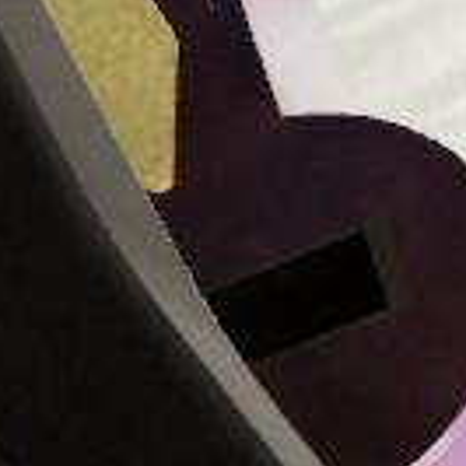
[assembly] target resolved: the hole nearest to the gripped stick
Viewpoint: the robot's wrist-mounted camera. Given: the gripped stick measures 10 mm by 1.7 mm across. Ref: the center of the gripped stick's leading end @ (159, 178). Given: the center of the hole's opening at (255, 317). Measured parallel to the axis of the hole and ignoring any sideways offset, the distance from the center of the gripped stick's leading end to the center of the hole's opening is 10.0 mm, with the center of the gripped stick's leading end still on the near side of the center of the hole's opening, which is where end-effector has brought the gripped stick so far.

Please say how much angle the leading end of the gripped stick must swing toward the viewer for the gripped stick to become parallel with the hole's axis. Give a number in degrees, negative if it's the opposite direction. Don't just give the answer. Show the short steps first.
Leading end at (159, 178)
10 mm back along its center line: (81, 72)
If it were straight, that would be at (80, 53)
The difference has a component of 15.0 px toward the viewer
At about 12.8 px/mm, that's 15.0 / 12.8 = 1.2 mm
Its back end leans asin(1.2 / 10) = 7° that way, so its leading end points away from the viewer
=> 7
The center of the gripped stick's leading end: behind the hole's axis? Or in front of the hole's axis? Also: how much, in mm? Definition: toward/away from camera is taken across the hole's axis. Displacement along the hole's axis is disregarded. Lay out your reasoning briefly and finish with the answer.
Leading end at (159, 178), hole at (255, 317)
Gap along the axis ≈ 10.0 mm
Pushed straight in, it lands at (235, 296)
Its miss has a component of 28.1 px away from the viewer
Scale that way ≈ 13.69 px/mm
Offset = 28.1 / 13.69 = 2.1 mm
=> Behind, 2.1 mm
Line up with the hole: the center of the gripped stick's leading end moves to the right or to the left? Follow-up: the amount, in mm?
Right, 0.3 mm
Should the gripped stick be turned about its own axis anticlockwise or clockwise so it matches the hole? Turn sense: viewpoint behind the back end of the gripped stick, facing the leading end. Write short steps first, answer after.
Across its leading end, its midline runs from (141, 190) to (178, 167)
Matched to the hole, that would run from (140, 187) to (179, 170)
So it's rolled about 11° anticlockwise
=> Clockwise
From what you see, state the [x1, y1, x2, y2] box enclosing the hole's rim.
[128, 230, 388, 405]
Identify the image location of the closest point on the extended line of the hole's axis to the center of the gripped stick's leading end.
(179, 198)
